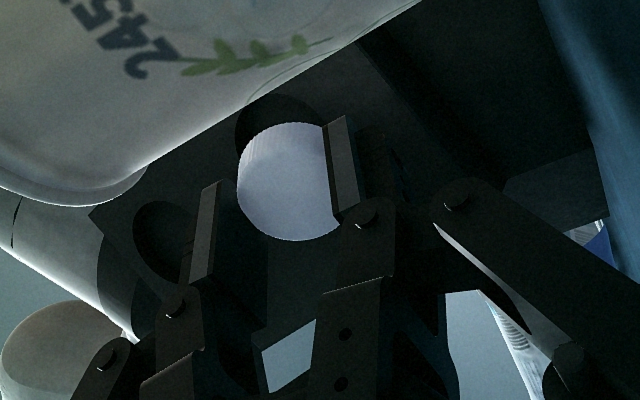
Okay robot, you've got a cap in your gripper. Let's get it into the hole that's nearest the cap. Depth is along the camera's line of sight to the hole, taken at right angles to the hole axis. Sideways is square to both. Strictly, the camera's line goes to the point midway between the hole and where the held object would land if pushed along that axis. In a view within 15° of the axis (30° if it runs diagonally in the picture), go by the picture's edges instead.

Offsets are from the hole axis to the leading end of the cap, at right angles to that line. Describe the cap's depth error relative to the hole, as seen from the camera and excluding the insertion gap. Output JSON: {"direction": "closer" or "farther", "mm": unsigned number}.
{"direction": "closer", "mm": 10.6}
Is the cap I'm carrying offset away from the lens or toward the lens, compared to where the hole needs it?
It's offset toward the lens.
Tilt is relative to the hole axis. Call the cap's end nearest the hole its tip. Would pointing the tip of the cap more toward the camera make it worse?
No
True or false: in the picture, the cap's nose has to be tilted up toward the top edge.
False
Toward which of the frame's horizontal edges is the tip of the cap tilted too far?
Toward the top edge
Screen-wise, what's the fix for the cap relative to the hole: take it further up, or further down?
Take it further up on the screen.
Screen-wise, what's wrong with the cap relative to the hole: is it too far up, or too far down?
It's too far down on the screen.
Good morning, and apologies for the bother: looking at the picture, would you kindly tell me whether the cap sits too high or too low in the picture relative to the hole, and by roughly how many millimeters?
Too low, by 7.9 mm
